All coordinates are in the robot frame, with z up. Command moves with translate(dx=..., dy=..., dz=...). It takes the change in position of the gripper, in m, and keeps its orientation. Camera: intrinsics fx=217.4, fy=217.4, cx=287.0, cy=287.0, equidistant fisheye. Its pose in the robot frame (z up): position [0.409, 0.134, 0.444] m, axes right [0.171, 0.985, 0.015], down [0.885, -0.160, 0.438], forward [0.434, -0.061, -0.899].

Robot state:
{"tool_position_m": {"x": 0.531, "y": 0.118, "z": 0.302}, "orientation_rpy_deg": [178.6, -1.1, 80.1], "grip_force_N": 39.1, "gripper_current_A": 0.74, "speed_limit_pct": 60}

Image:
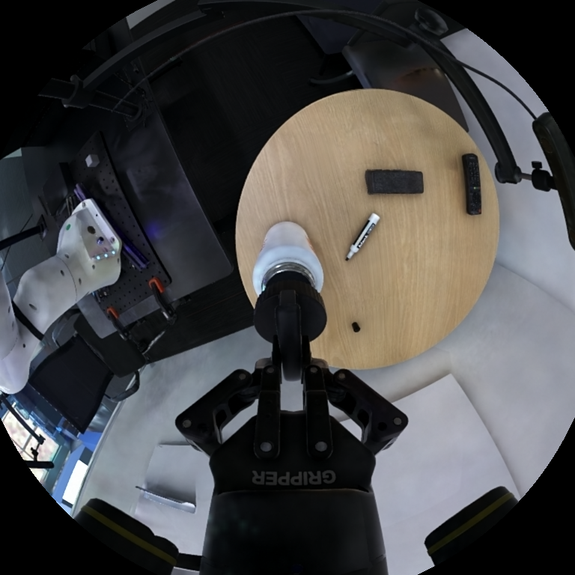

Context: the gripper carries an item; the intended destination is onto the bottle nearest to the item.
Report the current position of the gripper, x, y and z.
{"x": 0.531, "y": 0.118, "z": 0.302}

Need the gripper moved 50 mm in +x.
translate(dx=0.050, dy=0.000, dz=0.000)
